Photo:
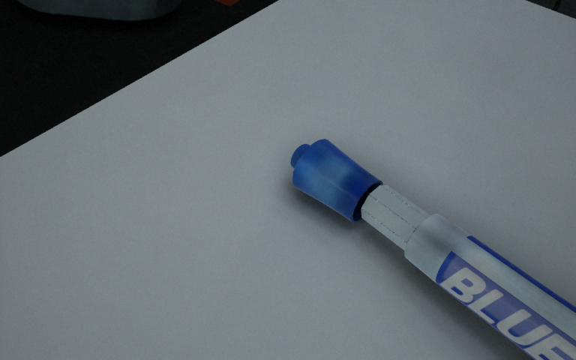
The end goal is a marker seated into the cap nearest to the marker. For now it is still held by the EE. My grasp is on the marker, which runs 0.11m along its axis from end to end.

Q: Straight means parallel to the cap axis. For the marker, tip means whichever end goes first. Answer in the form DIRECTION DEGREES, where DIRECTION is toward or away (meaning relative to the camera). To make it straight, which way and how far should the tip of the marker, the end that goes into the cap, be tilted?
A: toward 6
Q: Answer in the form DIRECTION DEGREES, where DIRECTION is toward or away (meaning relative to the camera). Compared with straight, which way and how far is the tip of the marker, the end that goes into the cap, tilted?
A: away 6
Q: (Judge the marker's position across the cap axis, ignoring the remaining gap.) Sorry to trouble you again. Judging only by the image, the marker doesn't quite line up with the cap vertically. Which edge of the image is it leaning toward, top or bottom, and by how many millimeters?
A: Top, 1 mm
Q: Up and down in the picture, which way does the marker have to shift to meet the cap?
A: Down
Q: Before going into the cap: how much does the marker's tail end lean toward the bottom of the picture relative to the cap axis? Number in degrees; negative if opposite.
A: 2
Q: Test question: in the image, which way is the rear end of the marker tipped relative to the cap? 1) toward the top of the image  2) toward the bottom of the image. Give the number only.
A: 2
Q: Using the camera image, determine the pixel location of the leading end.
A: (374, 201)
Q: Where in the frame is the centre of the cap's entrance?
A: (367, 202)
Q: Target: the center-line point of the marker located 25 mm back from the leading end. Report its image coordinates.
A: (439, 248)
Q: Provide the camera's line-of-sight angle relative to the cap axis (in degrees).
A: 71 degrees
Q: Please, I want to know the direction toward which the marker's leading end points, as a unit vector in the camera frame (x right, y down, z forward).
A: [-0.66, -0.52, 0.53]
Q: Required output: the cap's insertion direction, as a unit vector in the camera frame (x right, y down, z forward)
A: [-0.73, -0.52, 0.45]
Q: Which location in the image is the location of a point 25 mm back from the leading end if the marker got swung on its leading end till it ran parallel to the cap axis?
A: (442, 247)
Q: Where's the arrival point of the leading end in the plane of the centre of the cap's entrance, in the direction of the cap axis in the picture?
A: (369, 197)
